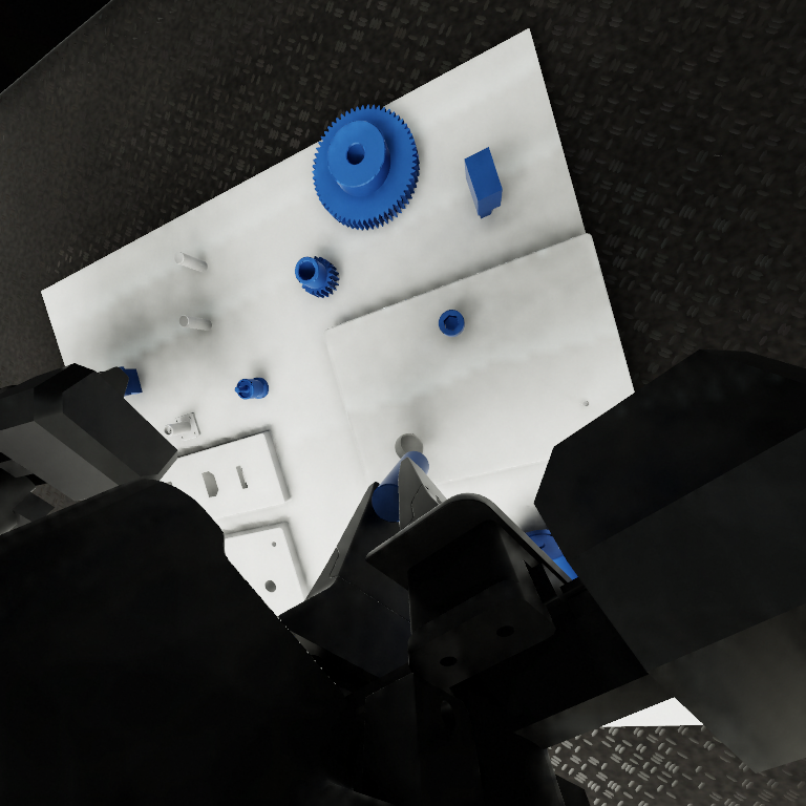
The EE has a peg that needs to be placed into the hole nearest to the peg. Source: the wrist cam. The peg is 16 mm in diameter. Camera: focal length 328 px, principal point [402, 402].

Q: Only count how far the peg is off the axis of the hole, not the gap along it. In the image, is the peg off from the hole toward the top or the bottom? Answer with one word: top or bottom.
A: bottom

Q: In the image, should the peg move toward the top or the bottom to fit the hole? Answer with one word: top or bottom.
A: top

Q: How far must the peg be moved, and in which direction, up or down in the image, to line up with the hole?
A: 6.1 mm up

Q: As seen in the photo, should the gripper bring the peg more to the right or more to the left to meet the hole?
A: It should bring it more to the left.

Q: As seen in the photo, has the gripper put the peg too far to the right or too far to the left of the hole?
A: It has put it too far to the right.

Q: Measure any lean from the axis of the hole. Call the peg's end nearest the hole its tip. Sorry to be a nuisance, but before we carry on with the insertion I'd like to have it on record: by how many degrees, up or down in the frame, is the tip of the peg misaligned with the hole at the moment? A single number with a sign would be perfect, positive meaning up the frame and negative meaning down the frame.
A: +2°
